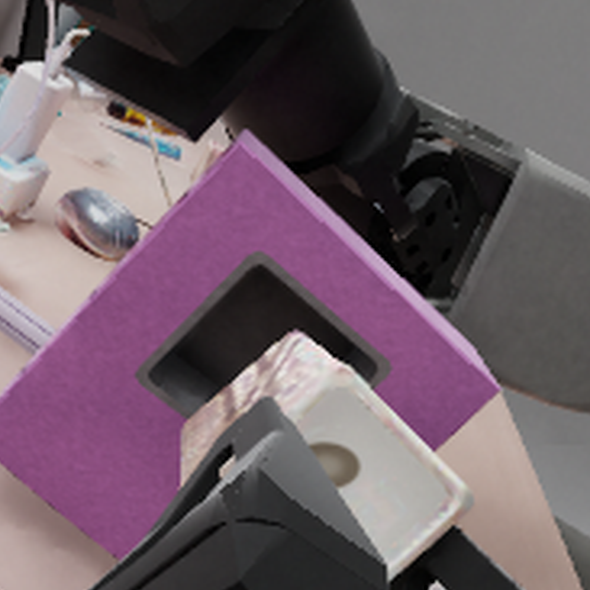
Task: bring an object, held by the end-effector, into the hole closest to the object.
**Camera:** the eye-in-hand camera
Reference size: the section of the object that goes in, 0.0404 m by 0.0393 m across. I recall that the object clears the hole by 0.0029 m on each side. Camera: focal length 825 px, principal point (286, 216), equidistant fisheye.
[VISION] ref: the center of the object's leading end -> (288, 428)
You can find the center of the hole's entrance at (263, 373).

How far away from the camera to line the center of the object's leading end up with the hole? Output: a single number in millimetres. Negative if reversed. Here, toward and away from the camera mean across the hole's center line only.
-4.1
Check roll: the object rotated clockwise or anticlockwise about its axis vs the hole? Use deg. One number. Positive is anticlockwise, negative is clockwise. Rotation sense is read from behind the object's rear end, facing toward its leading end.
-6
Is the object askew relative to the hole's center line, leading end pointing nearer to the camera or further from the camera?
Further
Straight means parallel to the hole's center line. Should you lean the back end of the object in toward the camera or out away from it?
away
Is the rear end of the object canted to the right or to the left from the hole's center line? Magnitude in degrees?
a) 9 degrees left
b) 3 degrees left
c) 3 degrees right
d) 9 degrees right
d
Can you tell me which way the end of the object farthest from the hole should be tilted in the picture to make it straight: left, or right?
Left
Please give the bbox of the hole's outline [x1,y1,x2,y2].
[145, 256, 382, 477]
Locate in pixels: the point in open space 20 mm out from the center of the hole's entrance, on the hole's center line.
(262, 402)
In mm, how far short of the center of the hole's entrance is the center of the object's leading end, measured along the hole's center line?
26.3 mm
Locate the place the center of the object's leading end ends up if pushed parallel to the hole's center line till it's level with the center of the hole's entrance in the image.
(286, 387)
